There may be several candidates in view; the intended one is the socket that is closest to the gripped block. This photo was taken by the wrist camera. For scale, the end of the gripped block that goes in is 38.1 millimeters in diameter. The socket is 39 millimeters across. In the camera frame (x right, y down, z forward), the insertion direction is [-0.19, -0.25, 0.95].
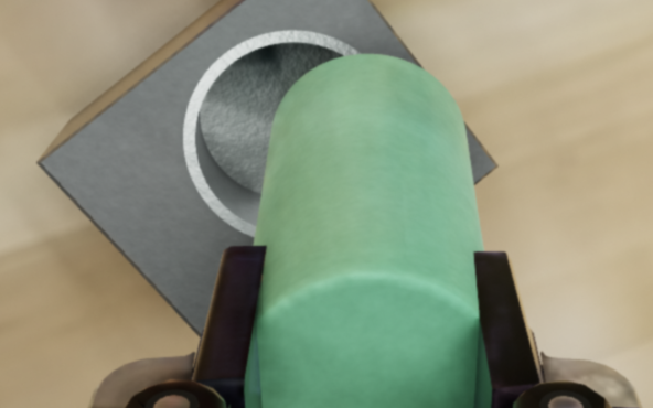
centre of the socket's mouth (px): x=295, y=139
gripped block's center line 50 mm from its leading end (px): x=368, y=288
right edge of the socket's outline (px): x=392, y=136
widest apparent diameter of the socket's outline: 197 px
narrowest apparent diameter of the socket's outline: 190 px
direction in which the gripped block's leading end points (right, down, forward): [-0.06, -0.51, 0.86]
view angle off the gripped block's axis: 28°
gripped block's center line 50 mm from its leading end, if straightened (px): x=405, y=205

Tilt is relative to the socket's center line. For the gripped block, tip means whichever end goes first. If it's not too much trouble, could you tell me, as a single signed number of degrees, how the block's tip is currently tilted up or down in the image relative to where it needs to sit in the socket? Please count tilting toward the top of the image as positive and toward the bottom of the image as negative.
+16°

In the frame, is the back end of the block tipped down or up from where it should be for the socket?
down

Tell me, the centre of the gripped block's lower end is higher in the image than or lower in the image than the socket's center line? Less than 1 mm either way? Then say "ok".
ok

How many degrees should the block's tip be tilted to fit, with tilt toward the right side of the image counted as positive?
-7°

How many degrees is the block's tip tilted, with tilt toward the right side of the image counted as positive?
7°

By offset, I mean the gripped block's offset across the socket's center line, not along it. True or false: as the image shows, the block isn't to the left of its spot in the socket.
True

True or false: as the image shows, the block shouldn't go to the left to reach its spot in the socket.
False
